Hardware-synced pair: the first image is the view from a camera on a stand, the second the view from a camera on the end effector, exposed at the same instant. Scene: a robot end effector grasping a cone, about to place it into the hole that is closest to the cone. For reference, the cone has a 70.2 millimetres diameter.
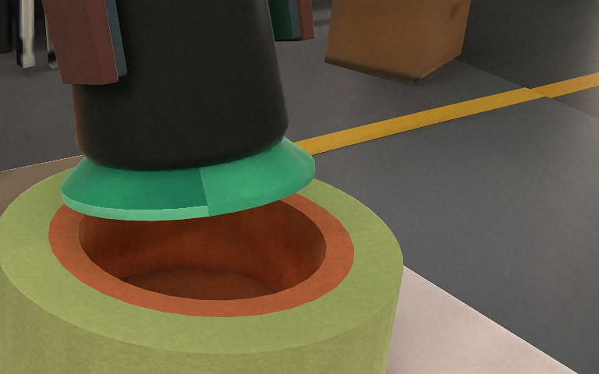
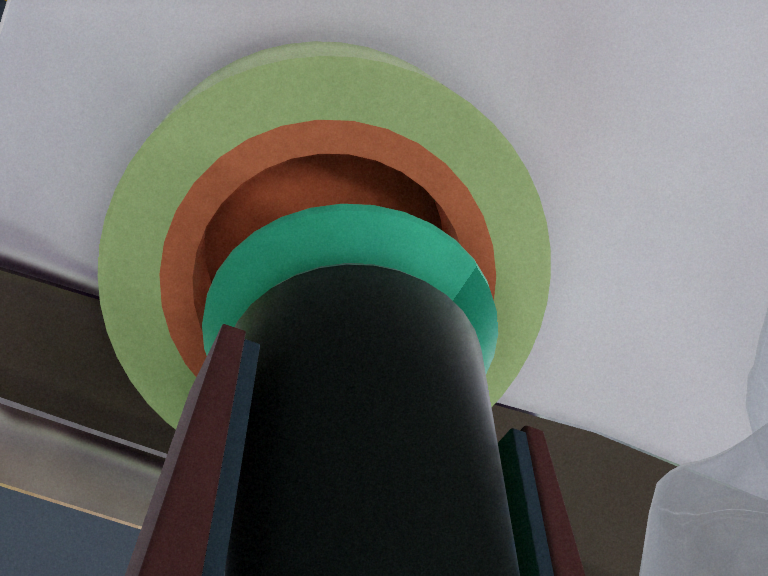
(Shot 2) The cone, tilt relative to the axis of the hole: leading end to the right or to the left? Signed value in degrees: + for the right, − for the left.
6

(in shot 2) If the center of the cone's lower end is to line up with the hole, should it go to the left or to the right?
left

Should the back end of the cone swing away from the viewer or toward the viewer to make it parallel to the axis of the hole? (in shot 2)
toward

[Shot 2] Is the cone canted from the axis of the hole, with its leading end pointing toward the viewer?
yes

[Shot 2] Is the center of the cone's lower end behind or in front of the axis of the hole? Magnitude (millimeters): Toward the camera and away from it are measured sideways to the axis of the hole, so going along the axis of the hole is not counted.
behind, 4.6 mm

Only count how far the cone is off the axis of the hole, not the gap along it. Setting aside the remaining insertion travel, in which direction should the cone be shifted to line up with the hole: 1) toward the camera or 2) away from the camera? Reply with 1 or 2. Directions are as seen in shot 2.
1
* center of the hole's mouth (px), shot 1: (203, 235)
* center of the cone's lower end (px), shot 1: (189, 180)
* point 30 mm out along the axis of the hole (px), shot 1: (212, 139)
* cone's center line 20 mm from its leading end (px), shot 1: (182, 110)
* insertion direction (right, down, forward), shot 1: [-0.11, 0.90, 0.43]
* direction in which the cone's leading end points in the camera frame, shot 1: [0.07, 0.96, 0.28]
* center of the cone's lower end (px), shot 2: (351, 333)
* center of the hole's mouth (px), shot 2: (332, 290)
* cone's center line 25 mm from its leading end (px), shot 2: (352, 406)
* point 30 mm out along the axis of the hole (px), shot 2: (339, 340)
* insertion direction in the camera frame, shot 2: [-0.12, -0.37, 0.92]
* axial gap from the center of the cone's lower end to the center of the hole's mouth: 17.5 mm
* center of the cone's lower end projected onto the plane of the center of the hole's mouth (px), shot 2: (345, 304)
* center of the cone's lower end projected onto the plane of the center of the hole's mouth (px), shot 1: (185, 235)

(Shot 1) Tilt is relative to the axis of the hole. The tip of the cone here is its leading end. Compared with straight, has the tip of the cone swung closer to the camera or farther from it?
closer
